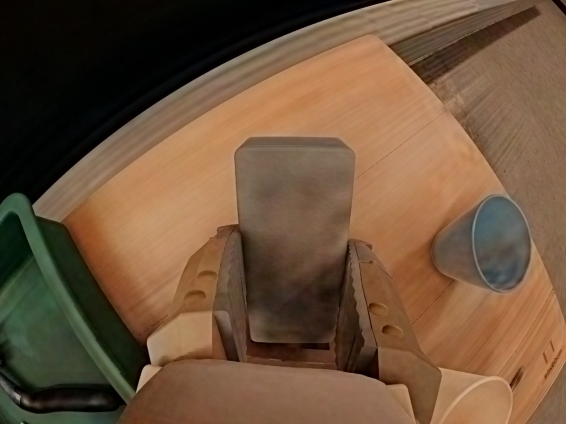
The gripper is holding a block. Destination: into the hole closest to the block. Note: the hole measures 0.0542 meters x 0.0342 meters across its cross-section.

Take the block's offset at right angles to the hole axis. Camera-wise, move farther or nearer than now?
Farther
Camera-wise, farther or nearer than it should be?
Nearer
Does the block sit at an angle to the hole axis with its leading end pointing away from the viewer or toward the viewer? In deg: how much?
Away, 8°
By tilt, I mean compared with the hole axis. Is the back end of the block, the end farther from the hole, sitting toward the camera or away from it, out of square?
Toward the camera
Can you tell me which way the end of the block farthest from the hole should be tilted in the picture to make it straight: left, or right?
Right
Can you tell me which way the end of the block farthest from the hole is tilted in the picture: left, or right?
Left
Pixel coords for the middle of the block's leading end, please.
(292, 325)
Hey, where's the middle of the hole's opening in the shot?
(290, 330)
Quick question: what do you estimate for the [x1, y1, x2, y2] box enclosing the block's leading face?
[252, 308, 331, 343]
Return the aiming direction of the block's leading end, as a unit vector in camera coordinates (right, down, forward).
[0.00, 0.92, 0.40]
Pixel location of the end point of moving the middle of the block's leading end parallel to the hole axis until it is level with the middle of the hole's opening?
(290, 333)
